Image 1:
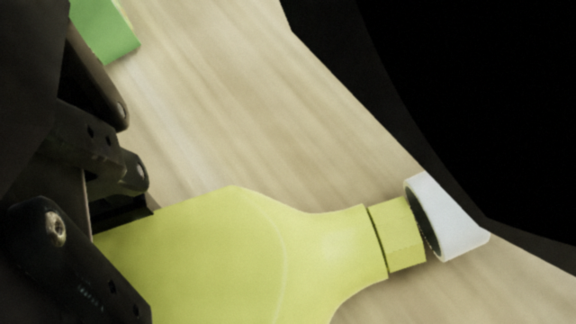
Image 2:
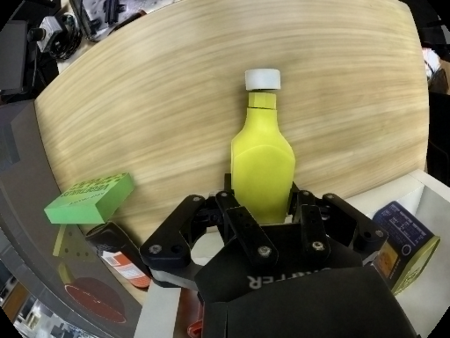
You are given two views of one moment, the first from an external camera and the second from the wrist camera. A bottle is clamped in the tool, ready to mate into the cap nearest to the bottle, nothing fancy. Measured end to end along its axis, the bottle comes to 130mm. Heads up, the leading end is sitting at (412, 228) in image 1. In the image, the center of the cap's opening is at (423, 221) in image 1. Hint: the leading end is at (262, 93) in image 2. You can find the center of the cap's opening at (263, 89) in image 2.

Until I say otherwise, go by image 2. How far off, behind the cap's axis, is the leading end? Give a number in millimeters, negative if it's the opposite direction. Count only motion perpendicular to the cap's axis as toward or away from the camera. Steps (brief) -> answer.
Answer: Image 2: leading end at (262, 93), cap at (263, 89)
Image 1: leading end at (412, 228), cap at (423, 221)
Let g be the gap along the axis, d the offset away from image 2's camera, and s the offset to the right in image 2
s ≈ -0.6 mm
In image 2 it looks 3.5 mm out along the axis: 1.0 g + 0.03 d = 3.5
In image 1 it looks 0.6 mm across the axis (down is positive): 0.52 d + 0.85 s = 0.6
Solving: g = 3.4 mm, d = 2.1 mm
Answer: 2.1
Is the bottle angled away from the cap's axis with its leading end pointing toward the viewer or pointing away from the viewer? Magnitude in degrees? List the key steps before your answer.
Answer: If it were straight, the bottle would be seen about 89° from end-on
It's seen about 86° from end-on
Its rear end leans 89 - 86 = 3° toward the viewer, so its leading end points away from the viewer
Answer: 3° away
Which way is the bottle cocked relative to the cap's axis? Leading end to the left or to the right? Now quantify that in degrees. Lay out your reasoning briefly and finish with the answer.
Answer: Leading end at (262, 93)
50 mm back along its center line: (259, 155)
If it were straight, that would be at (264, 154)
The difference has a component of 5.0 px to the left
At about 1.19 px/mm, that's 5.0 / 1.19 = 4.2 mm
Its rear end leans asin(4.2 / 50) = 5° that way, so its leading end points to the right
Answer: 5° right
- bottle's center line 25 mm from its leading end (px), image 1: (334, 254)
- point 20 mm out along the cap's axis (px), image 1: (362, 249)
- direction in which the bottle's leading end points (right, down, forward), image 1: [0.95, -0.32, -0.02]
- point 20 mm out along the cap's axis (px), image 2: (264, 114)
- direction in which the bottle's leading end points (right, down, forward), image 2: [0.02, -0.94, -0.34]
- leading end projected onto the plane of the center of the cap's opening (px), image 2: (262, 89)
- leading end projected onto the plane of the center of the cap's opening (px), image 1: (423, 223)
